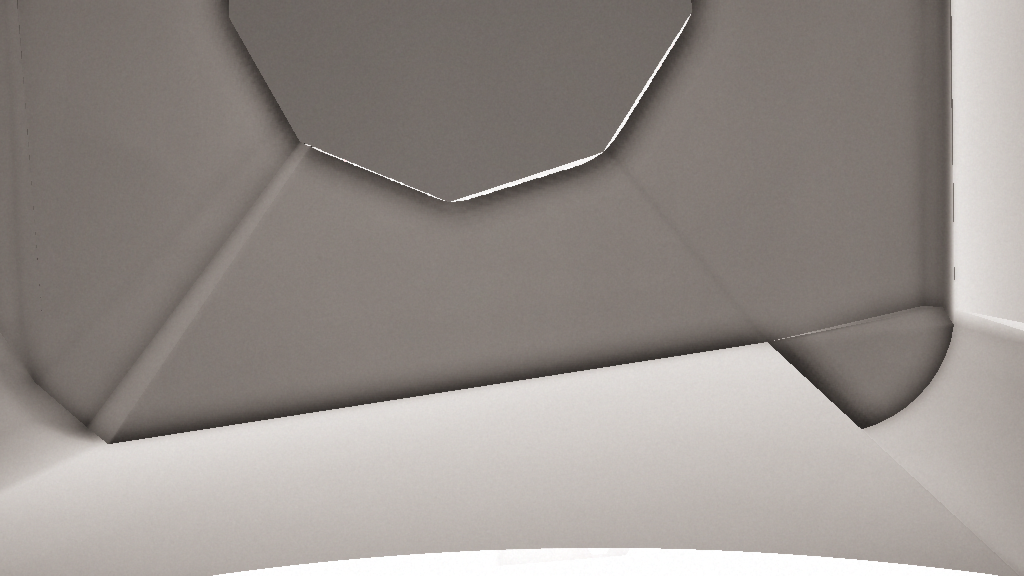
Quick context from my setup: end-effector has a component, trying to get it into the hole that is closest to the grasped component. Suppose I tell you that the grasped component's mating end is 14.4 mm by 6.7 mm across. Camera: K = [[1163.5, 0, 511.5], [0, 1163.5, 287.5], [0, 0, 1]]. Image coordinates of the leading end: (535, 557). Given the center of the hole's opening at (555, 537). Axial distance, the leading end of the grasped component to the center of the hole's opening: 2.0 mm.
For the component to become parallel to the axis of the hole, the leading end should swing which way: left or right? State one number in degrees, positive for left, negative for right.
-7
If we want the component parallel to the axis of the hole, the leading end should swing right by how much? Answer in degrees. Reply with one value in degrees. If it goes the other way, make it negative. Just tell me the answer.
7
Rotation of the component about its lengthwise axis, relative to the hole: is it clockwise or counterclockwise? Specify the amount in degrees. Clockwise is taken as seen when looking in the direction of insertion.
counterclockwise, 16°
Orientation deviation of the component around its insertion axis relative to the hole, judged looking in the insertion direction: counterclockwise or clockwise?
counterclockwise
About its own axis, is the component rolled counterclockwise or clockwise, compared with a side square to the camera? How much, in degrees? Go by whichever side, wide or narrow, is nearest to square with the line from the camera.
counterclockwise, 12°
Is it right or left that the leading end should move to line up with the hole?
right
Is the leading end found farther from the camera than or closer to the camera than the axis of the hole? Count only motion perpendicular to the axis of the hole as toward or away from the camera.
closer
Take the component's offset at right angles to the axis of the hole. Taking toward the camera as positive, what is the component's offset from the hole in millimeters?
5 mm
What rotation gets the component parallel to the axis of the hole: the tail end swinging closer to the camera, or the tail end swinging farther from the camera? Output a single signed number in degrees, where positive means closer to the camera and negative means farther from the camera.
10
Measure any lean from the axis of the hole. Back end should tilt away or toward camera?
toward
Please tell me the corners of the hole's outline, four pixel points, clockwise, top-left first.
(486, 520), (626, 508), (629, 555), (480, 567)
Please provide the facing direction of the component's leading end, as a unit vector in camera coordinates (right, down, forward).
[0.03, 0.96, 0.27]
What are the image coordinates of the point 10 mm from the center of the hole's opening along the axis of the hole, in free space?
(542, 459)
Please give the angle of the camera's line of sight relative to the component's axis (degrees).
61°
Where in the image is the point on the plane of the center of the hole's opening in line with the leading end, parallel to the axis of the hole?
(538, 573)
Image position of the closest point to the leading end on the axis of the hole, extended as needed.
(552, 522)
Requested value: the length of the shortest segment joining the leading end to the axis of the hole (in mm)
6 mm
